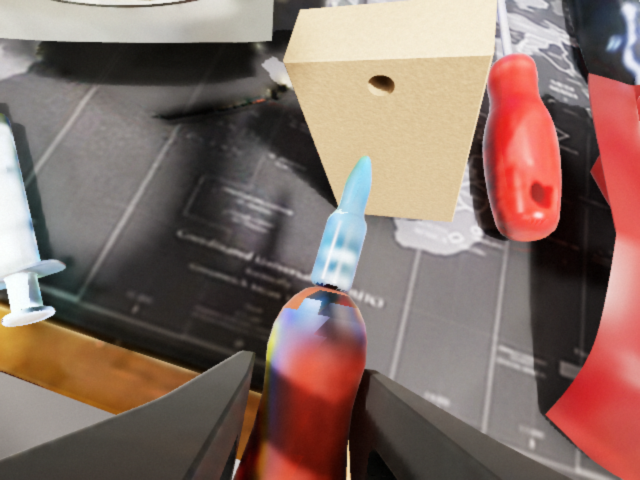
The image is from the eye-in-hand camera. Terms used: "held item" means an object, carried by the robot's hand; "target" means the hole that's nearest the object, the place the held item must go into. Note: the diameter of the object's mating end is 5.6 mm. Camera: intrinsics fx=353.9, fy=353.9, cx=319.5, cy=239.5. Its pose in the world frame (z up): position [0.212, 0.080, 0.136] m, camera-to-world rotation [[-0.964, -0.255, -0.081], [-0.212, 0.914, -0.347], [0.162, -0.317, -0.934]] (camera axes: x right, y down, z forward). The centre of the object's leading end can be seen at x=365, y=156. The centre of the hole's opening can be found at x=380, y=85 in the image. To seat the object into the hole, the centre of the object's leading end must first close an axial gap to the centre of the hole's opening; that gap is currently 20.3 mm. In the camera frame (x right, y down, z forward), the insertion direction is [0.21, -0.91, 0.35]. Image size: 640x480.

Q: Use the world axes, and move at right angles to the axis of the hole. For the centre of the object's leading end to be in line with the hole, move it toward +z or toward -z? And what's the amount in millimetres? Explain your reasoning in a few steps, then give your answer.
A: Move to the right ≈ 0.2 mm, along [-0.98, 0.00, 0.17]
Move further from the camera ≈ 0.3 mm, along [-0.17, 0.00, -0.98]
z: 0.2 × 0.17 + 0.3 × -0.98 = -0.3 mm
Answer: 0.3 mm -z
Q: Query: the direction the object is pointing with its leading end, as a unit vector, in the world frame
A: [0.01, -0.99, 0.16]
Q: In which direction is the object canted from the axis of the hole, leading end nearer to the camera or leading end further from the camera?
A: Nearer
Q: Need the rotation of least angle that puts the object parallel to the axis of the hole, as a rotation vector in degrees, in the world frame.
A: [9, 0, -1]
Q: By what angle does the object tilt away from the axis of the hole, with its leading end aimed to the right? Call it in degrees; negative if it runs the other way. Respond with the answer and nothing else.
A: 1
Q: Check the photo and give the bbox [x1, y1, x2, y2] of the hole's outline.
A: [367, 75, 394, 96]
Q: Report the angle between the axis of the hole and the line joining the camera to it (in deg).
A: 45
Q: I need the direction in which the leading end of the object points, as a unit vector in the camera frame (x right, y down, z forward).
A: [0.23, -0.96, 0.19]
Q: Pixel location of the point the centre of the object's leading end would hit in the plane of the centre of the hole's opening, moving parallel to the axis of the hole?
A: x=380, y=84
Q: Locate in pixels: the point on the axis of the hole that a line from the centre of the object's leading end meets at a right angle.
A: x=366, y=157
